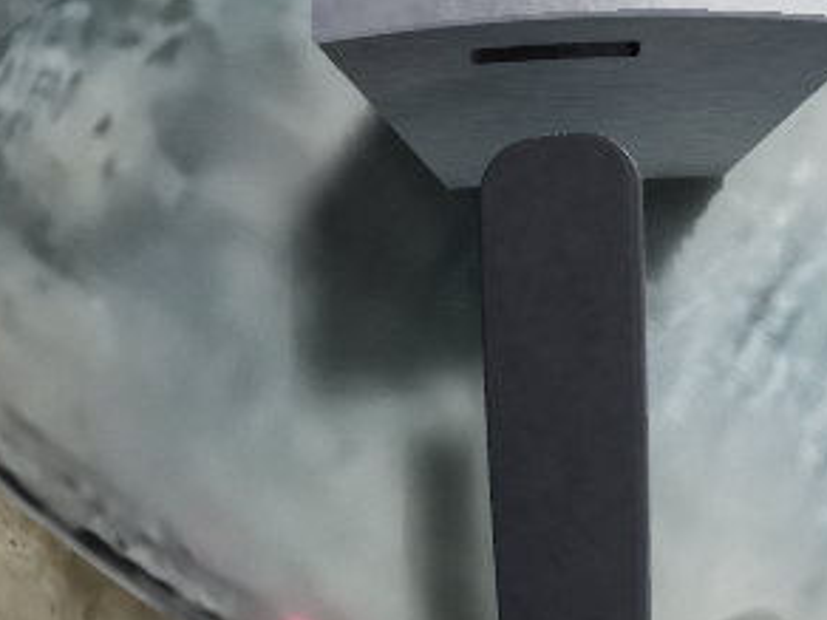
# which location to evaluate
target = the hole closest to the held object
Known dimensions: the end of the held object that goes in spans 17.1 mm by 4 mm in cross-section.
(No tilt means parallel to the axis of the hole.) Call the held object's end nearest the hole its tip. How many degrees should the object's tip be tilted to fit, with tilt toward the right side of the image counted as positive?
-2°
